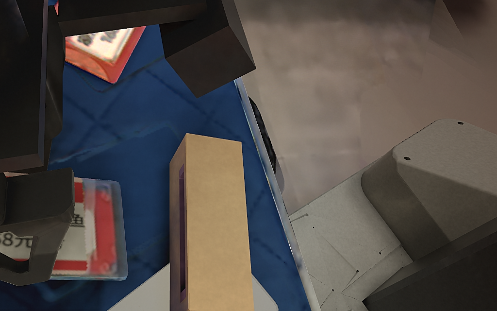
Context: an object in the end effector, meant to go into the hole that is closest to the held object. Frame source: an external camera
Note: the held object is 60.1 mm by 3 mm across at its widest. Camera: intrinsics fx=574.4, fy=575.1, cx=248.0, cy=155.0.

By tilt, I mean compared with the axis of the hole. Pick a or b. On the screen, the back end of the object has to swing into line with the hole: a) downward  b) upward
b
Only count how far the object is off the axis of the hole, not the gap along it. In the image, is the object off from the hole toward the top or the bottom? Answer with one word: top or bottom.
bottom
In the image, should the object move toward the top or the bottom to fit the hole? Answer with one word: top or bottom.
top
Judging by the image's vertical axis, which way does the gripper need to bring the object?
Up
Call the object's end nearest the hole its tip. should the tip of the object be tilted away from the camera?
no
